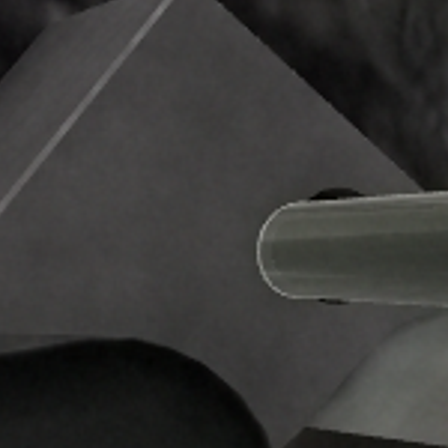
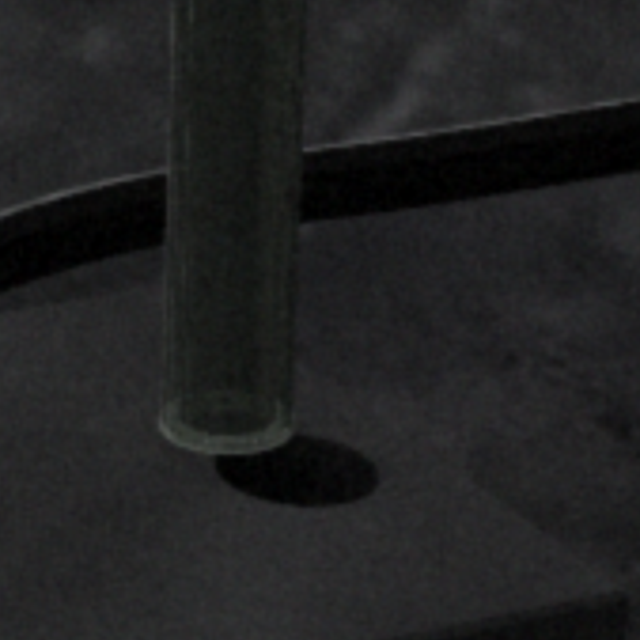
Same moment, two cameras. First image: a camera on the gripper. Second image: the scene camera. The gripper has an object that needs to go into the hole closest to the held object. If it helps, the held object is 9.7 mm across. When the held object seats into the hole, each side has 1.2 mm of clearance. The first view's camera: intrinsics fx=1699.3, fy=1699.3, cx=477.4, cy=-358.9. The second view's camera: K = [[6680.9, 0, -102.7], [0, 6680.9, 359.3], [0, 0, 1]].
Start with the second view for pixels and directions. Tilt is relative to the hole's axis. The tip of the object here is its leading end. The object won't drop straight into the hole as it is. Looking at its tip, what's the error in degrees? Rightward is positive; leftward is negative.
+4°
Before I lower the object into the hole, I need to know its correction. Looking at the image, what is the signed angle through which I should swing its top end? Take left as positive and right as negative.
-4°
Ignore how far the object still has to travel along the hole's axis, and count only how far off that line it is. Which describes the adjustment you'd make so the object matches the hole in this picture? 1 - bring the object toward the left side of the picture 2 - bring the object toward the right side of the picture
2
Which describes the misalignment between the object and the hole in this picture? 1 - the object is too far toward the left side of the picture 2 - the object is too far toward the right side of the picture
1
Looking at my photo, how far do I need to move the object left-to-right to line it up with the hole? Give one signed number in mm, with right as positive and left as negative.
+5.5 mm
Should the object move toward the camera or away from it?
toward
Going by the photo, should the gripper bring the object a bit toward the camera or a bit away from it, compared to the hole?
A bit toward the camera, 1.3 mm.
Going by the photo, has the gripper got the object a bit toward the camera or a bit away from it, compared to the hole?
A bit away from the camera, 1.3 mm.
